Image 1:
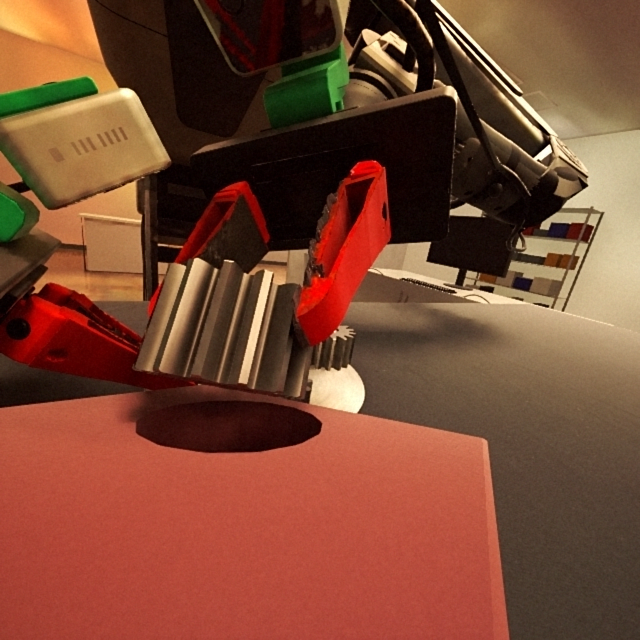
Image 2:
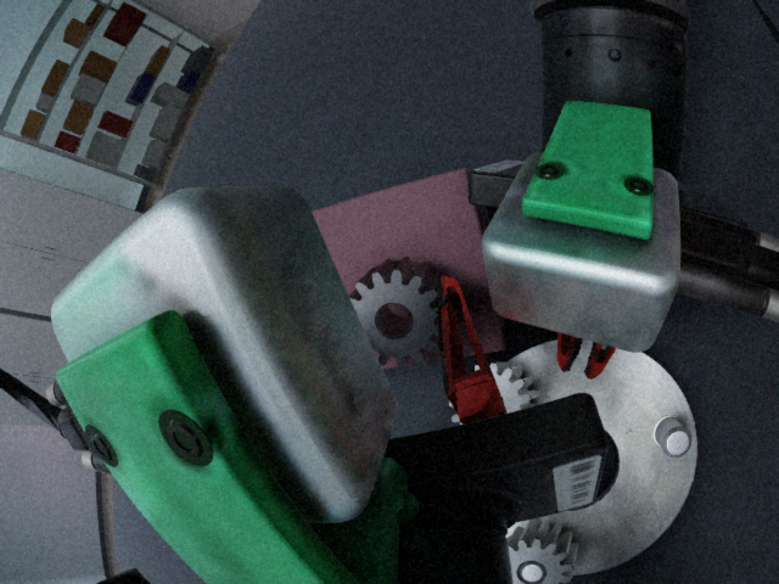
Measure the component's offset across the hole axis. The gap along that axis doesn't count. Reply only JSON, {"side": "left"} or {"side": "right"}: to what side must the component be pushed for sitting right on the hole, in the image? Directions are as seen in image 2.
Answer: {"side": "left"}

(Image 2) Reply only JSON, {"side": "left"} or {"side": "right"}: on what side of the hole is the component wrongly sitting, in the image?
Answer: {"side": "right"}

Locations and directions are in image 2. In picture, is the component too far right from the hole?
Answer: Yes

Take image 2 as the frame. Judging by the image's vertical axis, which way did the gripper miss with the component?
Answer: Up

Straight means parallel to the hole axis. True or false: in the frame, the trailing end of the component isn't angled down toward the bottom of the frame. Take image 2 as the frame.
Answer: False

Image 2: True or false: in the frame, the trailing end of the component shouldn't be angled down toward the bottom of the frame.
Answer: True

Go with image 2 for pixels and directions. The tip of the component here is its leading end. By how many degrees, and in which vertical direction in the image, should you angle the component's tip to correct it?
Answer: 13° down

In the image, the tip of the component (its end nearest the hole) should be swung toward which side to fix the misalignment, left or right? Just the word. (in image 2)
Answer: right

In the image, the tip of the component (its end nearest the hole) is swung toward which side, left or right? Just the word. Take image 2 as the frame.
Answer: left

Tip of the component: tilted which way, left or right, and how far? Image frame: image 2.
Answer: 5° to the left
